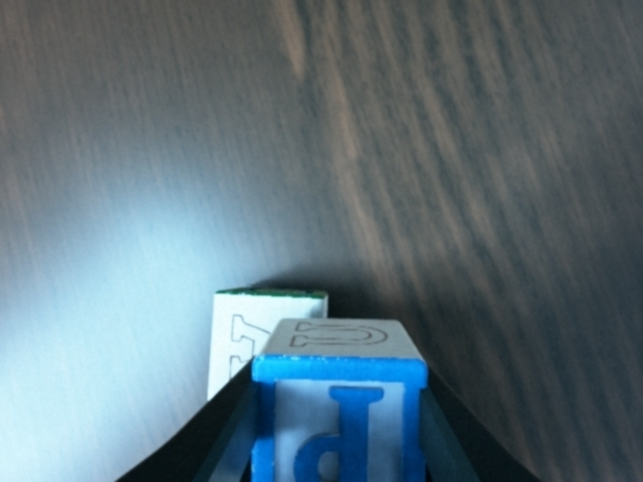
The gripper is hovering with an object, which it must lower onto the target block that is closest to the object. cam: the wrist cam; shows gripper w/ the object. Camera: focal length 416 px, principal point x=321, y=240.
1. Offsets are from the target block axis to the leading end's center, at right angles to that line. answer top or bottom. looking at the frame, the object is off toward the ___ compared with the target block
bottom

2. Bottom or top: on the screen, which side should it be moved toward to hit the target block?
top

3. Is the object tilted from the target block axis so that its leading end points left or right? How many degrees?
Left, 0.2°

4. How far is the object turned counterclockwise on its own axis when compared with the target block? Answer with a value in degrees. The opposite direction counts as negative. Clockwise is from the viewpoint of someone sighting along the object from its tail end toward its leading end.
+1.5

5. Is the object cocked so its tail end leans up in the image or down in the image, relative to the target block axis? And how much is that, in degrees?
Down, 6.6°

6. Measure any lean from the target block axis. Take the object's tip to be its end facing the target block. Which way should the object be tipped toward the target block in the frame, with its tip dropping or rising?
dropping
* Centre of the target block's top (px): x=265, y=350
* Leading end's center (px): x=338, y=379
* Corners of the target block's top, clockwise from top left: x=213, y=290, x=323, y=295, x=318, y=412, x=206, y=406
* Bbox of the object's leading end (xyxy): [276, 316, 402, 442]
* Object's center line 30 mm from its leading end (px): x=338, y=443
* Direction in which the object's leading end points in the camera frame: [0.04, -0.04, 1.00]
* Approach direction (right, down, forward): [0.05, 0.08, 1.00]
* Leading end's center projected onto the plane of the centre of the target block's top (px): x=338, y=371
